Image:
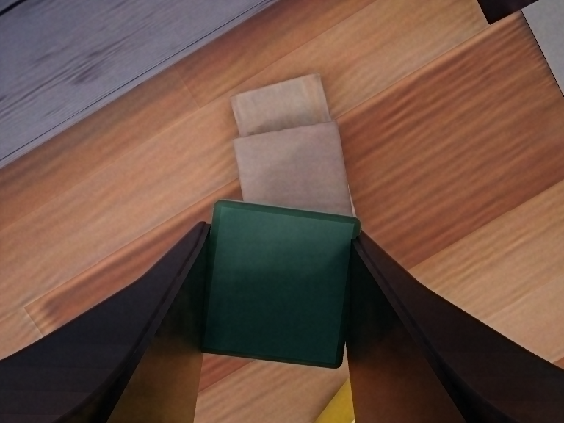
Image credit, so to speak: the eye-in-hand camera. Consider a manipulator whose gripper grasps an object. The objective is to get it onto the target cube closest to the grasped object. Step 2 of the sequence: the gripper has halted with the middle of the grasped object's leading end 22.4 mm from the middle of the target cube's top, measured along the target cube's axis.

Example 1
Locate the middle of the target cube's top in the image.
(294, 184)
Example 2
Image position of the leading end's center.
(275, 268)
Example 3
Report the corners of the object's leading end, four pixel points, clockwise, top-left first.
(223, 198), (343, 214), (326, 337), (206, 322)
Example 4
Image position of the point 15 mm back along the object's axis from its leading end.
(276, 277)
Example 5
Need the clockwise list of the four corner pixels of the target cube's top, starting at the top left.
(231, 138), (337, 119), (356, 229), (252, 248)
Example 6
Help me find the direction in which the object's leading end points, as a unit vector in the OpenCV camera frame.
[-0.03, -0.03, 1.00]
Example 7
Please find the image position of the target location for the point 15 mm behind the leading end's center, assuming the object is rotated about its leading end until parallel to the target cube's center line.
(276, 283)
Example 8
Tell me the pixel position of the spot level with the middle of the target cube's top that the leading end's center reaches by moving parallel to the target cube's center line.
(273, 251)
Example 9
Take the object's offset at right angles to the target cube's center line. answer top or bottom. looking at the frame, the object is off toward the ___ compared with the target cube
bottom
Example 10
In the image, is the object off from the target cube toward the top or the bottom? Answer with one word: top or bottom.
bottom
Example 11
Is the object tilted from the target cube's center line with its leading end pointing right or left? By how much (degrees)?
0 deg
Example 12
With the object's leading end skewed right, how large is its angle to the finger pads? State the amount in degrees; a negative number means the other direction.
0
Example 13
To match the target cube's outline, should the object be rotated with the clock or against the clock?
against
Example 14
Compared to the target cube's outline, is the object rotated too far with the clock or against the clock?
with
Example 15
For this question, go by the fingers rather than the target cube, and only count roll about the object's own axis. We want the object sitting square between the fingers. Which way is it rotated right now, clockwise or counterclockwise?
Right now it's rotated clockwise, by 6°.
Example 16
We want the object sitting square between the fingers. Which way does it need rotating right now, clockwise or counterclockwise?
It needs rotating counterclockwise, by 6°.
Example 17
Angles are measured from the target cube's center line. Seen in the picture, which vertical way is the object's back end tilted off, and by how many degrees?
Up, 5°
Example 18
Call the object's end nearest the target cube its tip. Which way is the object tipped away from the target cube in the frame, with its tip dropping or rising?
dropping
